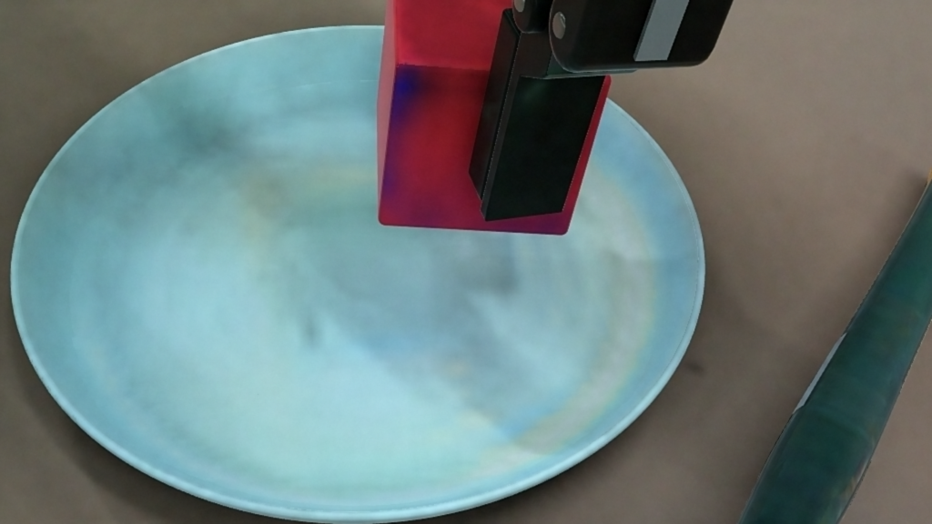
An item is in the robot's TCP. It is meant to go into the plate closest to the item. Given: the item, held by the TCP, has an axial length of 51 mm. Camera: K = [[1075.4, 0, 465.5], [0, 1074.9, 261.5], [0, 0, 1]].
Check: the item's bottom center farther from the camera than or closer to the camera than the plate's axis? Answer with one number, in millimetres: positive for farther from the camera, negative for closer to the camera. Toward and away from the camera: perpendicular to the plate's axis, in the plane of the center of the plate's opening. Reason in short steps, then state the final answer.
Bottom at (467, 169), plate at (366, 218)
Gap along the axis ≈ 11.0 mm
Pushed straight in, it lands at (465, 199)
Its miss has a component of 22.0 px farther from the camera
Scale that way ≈ 2.52 px/mm
Offset = 22.0 / 2.52 = 8.7 mm
Final answer: +8.7

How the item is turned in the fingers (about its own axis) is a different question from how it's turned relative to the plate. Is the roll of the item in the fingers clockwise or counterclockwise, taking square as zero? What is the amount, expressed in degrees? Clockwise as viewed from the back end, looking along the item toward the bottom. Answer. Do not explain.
clockwise, 13 deg

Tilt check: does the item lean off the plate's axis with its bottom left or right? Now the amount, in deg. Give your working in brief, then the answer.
Bottom at (467, 169)
50 mm back along its center line: (497, 10)
If it were straight, that would be at (477, 10)
The difference has a component of 19.2 px right
At about 4.22 px/mm, that's 19.2 / 4.22 = 4.5 mm
Its back end leans asin(4.5 / 50) = 5° that way, so its bottom points left
Final answer: left, 5 deg

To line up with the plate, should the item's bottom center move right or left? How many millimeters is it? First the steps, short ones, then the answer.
Bottom at (467, 169), plate at (366, 218)
Gap along the axis ≈ 11.0 mm
Pushed straight in, it lands at (465, 199)
Its miss has a component of 98.4 px right
Scale that way ≈ 3.65 px/mm
Offset = 98.4 / 3.65 = 27.0 mm
Final answer: left, 27.0 mm

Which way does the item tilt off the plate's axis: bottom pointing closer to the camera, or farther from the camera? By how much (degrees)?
0 deg

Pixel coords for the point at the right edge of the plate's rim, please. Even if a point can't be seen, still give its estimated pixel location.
(694, 226)

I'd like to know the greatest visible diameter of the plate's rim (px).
678 px

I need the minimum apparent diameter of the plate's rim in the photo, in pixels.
479 px

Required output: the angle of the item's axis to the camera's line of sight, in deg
50 deg

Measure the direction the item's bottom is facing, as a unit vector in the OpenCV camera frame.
[-0.14, 0.69, 0.71]
